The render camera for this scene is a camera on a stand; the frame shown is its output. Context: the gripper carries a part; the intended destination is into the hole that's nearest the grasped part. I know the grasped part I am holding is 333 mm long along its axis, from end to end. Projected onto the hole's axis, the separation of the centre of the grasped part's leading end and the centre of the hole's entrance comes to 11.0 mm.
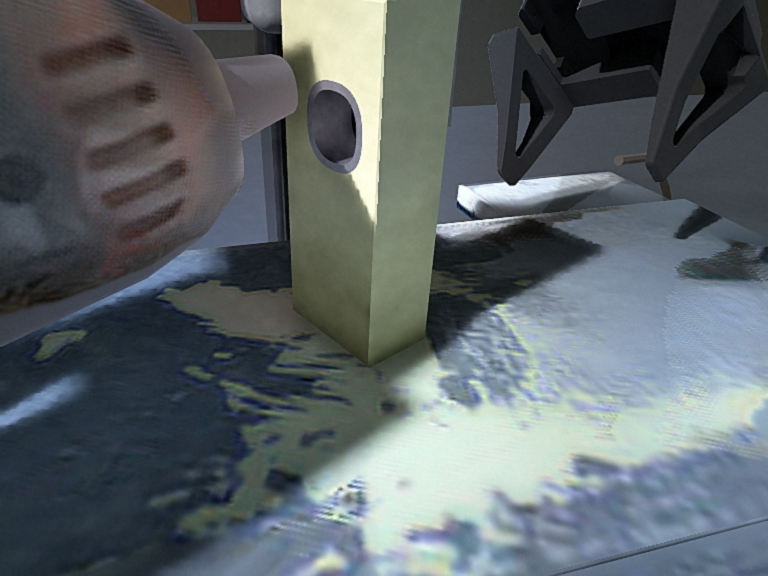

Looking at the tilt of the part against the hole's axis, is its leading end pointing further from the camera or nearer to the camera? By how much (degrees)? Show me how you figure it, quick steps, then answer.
If it were straight, the part would be seen about 58° from end-on
It's seen about 55° from end-on
Its back end leans 58 - 55 = 3° nearer to the camera, so its leading end points further from the camera
So: further, 3 degrees

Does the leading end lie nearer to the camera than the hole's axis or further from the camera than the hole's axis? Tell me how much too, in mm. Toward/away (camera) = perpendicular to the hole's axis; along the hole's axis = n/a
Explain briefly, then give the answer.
Leading end at (279, 84), hole at (333, 127)
Gap along the axis ≈ 11.0 mm
Pushed straight in, it lands at (310, 80)
Its miss has a component of 14.1 px further from the camera
Scale that way ≈ 2.0 px/mm
Offset = 14.1 / 2.0 = 7.0 mm
So: further, 7.0 mm

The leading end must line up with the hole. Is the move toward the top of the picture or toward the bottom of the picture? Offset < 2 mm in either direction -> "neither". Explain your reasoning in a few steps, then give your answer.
Leading end at (279, 84), hole at (333, 127)
Gap along the axis ≈ 11.0 mm
Pushed straight in, it lands at (310, 80)
Its miss has a component of 49.9 px toward the top of the picture
Scale that way ≈ 3.61 px/mm
Offset = 49.9 / 3.61 = 13.8 mm
So: down
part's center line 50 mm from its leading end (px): (108, 136)
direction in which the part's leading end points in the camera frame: [0.68, -0.45, 0.58]
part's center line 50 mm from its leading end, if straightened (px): (94, 107)
